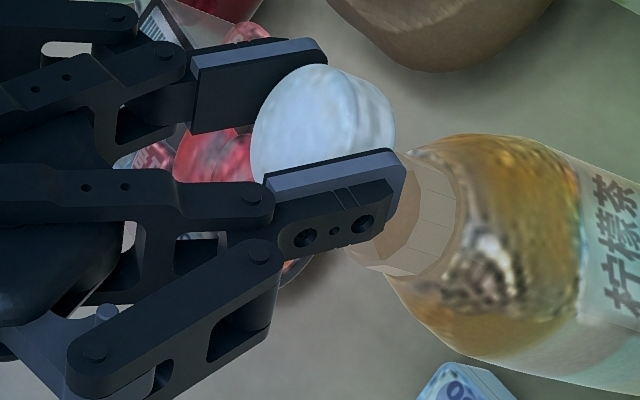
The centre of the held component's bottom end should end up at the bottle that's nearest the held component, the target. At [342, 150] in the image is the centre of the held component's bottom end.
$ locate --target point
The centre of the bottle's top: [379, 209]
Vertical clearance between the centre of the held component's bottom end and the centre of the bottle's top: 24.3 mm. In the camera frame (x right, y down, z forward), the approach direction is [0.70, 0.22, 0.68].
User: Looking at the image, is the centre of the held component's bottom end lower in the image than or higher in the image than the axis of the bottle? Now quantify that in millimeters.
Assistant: higher, 12.0 mm
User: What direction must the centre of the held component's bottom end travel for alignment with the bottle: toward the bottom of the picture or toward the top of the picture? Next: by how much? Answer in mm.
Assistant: down, 12.0 mm
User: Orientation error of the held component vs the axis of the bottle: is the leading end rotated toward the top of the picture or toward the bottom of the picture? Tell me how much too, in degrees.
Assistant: down, 1 deg
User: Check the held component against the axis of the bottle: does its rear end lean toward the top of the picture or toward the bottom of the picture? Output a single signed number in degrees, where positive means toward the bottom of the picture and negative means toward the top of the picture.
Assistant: -1
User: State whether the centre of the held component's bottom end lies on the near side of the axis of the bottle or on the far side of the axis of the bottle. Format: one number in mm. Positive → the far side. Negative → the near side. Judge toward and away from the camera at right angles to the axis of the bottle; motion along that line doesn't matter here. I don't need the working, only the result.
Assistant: -4.1
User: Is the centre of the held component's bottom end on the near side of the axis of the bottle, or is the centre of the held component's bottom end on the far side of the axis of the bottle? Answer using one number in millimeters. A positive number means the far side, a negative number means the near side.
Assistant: -4.1
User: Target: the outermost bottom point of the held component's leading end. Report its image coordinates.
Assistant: [319, 219]
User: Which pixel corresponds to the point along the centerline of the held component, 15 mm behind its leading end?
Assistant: [303, 135]
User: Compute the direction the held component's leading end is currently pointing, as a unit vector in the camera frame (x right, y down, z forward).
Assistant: [0.70, 0.23, 0.67]
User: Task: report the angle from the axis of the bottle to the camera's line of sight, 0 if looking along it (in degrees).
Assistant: 45 deg
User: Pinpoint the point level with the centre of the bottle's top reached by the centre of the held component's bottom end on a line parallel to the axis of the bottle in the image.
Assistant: [403, 171]
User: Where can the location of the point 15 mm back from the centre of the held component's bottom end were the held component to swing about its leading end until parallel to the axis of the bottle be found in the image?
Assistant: [303, 136]
